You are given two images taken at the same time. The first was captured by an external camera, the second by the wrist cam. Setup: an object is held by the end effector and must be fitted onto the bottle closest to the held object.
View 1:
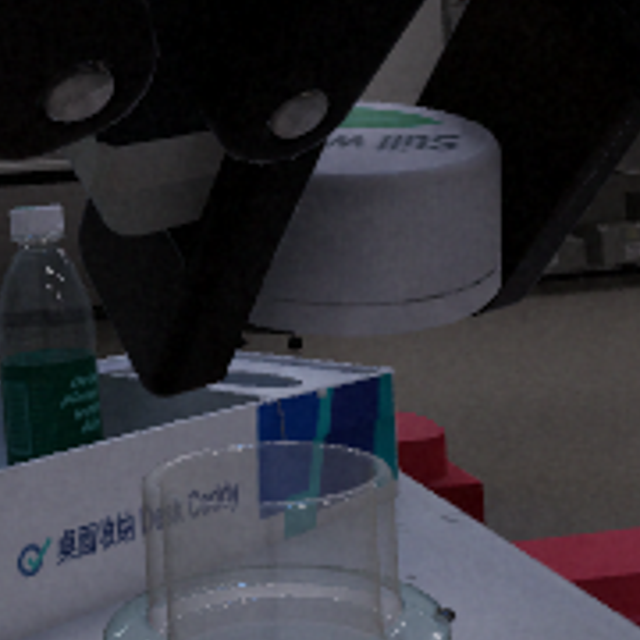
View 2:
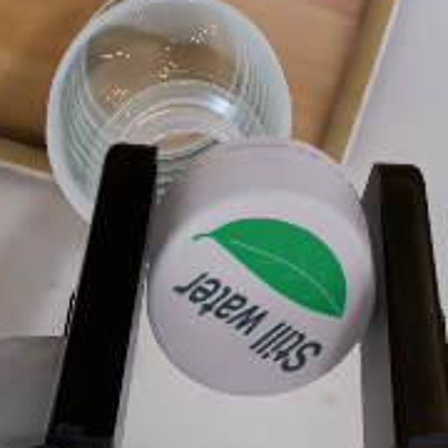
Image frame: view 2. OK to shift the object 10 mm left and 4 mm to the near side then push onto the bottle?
Not yet. Swing the object's back end 10° right and 11° to the near side, pivoting on its leading end. Then make that move, and guide it straight on.
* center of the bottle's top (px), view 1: (265, 470)
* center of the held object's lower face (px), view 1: (340, 274)
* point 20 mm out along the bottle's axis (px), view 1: (254, 273)
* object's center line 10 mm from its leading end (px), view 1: (340, 183)
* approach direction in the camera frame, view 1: [0.06, 1.00, -0.01]
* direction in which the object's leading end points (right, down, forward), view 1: [0.02, 0.97, 0.25]
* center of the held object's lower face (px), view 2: (259, 233)
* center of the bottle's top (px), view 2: (185, 196)
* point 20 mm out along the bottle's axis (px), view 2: (192, 235)
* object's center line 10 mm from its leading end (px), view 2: (261, 274)
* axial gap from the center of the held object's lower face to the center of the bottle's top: 19 mm
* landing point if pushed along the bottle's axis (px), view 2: (244, 197)
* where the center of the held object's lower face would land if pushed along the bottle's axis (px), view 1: (350, 453)
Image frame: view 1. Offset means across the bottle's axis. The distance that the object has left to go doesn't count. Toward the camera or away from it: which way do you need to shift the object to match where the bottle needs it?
Toward
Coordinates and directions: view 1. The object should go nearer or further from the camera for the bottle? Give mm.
Nearer, 6 mm.
